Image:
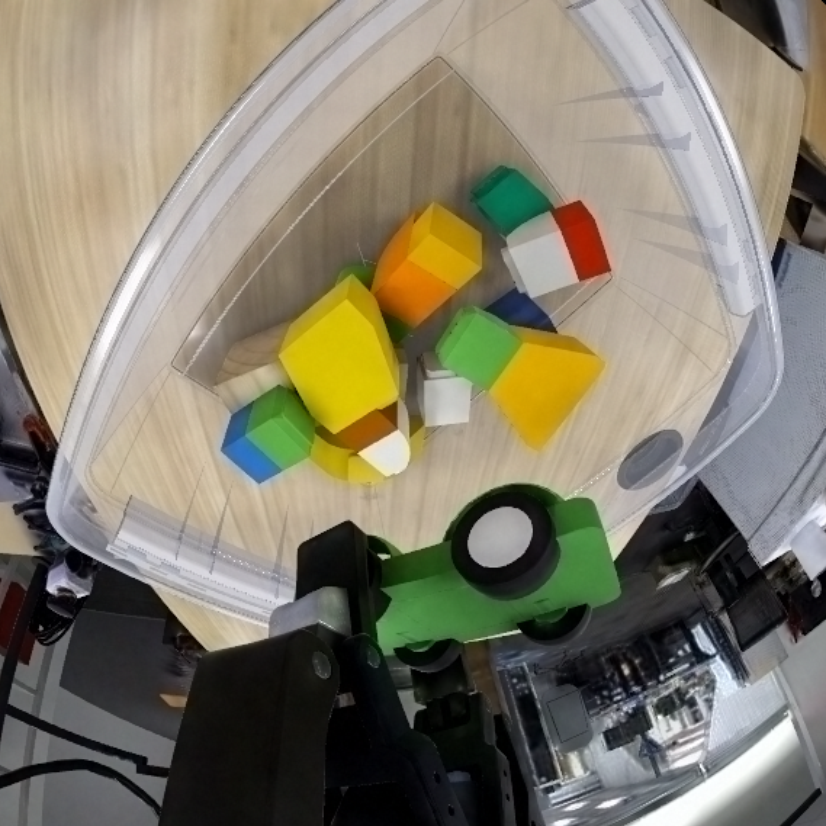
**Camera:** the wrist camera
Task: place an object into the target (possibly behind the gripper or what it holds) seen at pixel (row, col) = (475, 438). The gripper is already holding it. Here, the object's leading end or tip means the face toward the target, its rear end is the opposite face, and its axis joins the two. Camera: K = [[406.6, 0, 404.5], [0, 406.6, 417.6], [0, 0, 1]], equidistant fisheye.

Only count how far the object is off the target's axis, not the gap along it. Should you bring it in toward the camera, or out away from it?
In toward the camera

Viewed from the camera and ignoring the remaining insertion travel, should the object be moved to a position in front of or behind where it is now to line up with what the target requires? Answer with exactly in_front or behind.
in_front

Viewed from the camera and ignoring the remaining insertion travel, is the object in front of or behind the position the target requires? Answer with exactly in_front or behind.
behind

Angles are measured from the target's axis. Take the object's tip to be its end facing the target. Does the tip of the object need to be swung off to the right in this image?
No.

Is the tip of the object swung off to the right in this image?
Yes.

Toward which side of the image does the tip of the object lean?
Right
